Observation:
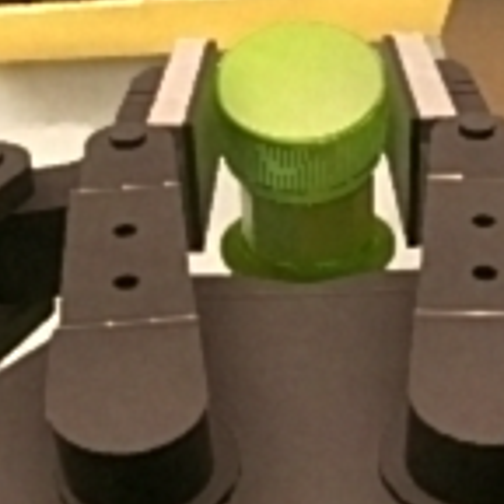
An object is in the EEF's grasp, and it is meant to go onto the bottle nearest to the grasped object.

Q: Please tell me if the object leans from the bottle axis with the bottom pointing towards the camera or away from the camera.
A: away

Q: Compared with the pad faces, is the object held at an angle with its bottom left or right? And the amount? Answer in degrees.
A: 0 degrees

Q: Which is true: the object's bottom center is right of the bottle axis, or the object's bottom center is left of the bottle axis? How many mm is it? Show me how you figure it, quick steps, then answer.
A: Bottom at [302, 136], bottle at [306, 175]
Gap along the axis ≈ 8.0 mm
Pushed straight on, it lands at [303, 175]
Its miss has a component of 2.7 px left
Scale that way ≈ 5.47 px/mm
Offset = 2.7 / 5.47 = 0.5 mm
So: 0.5 mm left
